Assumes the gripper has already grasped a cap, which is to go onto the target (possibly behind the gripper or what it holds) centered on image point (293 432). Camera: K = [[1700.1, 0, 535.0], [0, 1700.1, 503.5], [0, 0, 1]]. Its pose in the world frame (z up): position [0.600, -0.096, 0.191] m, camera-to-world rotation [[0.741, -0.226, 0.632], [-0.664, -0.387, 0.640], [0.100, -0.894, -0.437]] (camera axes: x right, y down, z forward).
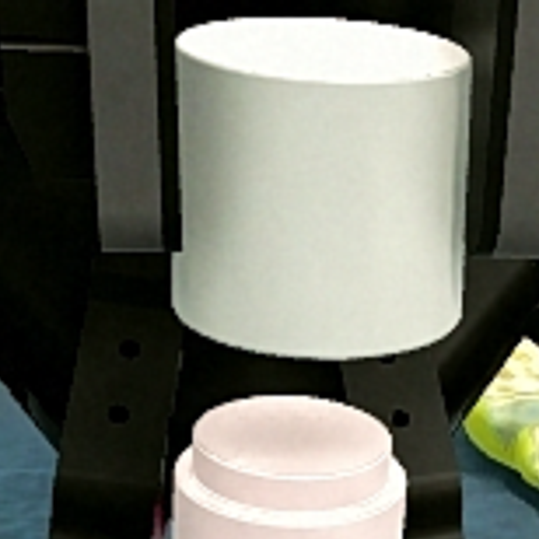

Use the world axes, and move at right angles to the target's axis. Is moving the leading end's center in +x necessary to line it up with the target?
no
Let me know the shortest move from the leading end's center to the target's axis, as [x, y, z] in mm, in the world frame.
[-0.8, 1.9, 0.0]
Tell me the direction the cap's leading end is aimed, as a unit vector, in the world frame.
[0.02, -0.01, -1.00]
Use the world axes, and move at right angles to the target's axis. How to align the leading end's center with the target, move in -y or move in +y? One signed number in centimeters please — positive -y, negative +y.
-0.19
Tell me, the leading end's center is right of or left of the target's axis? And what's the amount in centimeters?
right, 0.18 cm
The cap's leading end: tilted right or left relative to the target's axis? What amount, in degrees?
right, 1°
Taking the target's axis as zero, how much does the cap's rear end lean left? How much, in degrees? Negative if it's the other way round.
1
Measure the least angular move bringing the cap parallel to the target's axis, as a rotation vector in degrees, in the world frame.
[1, 1, 0]
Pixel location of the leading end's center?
[318, 307]
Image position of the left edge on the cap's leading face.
[172, 302]
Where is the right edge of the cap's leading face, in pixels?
[460, 313]
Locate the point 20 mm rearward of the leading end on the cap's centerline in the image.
[323, 90]
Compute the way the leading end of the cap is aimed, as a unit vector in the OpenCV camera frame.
[-0.08, 0.90, 0.44]
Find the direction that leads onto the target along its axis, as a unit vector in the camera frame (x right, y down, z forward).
[-0.10, 0.89, 0.44]
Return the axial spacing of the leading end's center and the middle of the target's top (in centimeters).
1.32 cm
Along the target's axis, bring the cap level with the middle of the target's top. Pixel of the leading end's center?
[312, 437]
